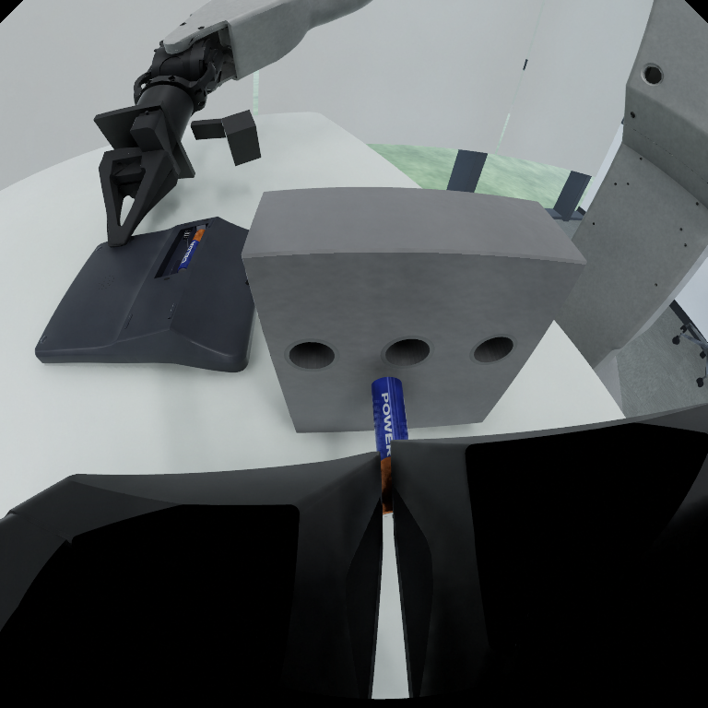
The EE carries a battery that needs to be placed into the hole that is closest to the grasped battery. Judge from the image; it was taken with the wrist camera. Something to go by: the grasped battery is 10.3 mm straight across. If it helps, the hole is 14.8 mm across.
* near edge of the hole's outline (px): [406, 339]

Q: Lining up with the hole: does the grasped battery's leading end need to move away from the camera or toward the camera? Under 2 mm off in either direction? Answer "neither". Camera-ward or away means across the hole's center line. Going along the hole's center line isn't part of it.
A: toward

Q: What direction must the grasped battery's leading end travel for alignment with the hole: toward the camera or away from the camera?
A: toward
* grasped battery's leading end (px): [386, 383]

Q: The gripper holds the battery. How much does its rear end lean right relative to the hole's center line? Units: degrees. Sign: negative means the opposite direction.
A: -1
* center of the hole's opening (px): [407, 353]
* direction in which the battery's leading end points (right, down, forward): [-0.04, -0.80, 0.60]
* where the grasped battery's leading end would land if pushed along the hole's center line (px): [384, 367]

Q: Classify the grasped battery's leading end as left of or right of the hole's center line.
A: left
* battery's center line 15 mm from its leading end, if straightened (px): [391, 424]
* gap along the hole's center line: 6.3 mm
